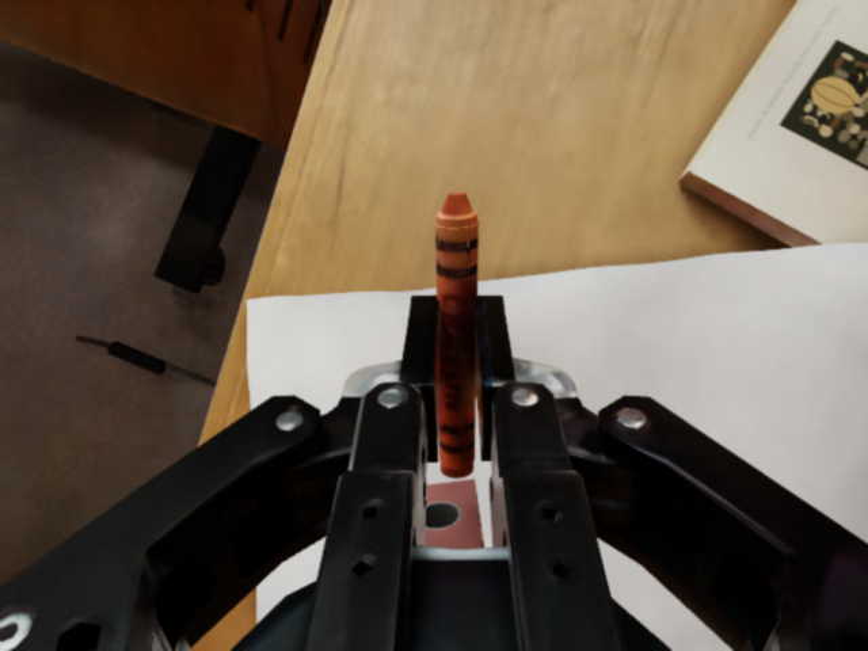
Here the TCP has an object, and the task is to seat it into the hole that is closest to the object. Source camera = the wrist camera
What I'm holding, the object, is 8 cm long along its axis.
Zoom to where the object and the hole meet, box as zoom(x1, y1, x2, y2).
zoom(330, 340, 570, 580)
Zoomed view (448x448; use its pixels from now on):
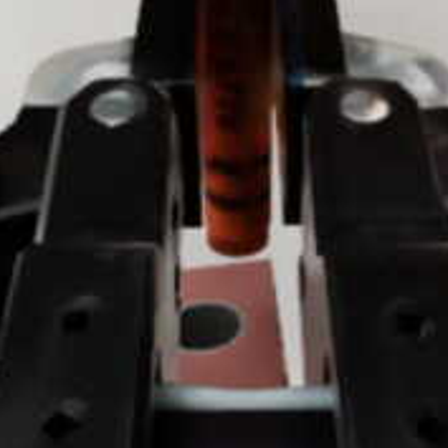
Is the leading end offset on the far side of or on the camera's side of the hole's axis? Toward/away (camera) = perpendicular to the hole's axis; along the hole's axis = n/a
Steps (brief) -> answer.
Leading end at [238, 242], hole at [203, 326]
Gap along the axis ≈ 18.7 mm
Pushed straight in, it lands at [252, 333]
Its miss has a component of 15.2 px towards the camera
Scale that way ≈ 4.48 px/mm
Offset = 15.2 / 4.48 = 3.4 mm
=> Camera's side
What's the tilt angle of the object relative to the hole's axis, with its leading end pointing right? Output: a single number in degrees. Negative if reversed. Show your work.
Leading end at [238, 242]
30 mm back along its center line: [237, 76]
If it were straight, that would be at [212, 77]
The difference has a component of 24.9 px right
At about 7.04 px/mm, that's 24.9 / 7.04 = 3.5 mm
Its tail end leans asin(3.5 / 30) = 7° that way, so its leading end points left
=> -7
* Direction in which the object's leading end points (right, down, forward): [0.02, 0.89, 0.45]
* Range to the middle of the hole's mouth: 19.2 cm
